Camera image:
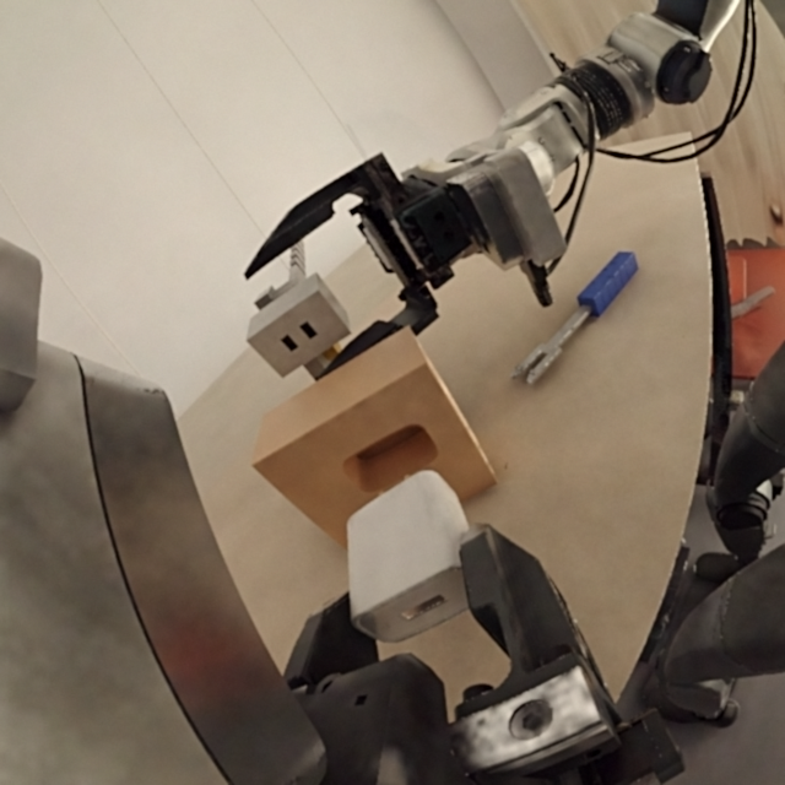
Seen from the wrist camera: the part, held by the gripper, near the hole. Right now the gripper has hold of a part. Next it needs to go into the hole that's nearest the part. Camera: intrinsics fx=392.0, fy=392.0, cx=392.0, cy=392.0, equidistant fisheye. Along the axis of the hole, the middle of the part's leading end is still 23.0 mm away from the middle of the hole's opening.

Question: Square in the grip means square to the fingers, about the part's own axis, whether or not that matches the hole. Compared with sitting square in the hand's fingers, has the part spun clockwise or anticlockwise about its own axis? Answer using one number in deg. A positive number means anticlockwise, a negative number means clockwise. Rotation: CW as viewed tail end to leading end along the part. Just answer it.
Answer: +4
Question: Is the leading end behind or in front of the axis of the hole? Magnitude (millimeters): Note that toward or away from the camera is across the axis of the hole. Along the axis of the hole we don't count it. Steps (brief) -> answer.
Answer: Leading end at (396, 486), hole at (390, 460)
Gap along the axis ≈ 23.0 mm
Pushed straight in, it lands at (389, 451)
Its miss has a component of 8.7 px toward the viewer
Scale that way ≈ 1.69 px/mm
Offset = 8.7 / 1.69 = 5.1 mm
Final answer: 5.1 mm in front
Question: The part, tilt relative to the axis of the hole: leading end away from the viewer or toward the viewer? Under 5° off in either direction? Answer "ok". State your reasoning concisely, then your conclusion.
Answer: Leading end at (396, 486)
50 mm back along its center line: (416, 582)
If it were straight, that would be at (420, 591)
The difference has a component of 9.3 px toward the viewer
At about 1.59 px/mm, that's 9.3 / 1.59 = 5.8 mm
Its tail end leans asin(5.8 / 50) = 7° that way, so its leading end points away from the viewer
Final answer: away
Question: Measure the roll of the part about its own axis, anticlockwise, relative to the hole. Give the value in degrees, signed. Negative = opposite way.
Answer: +5
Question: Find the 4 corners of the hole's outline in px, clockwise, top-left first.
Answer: (335, 463), (417, 418), (443, 456), (366, 496)
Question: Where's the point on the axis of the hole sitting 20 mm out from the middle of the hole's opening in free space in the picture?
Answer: (396, 490)
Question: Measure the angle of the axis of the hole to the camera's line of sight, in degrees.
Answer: 40
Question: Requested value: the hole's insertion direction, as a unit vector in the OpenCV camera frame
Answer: [-0.14, -0.49, 0.86]
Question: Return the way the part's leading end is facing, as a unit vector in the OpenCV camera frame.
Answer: [-0.11, -0.39, 0.91]
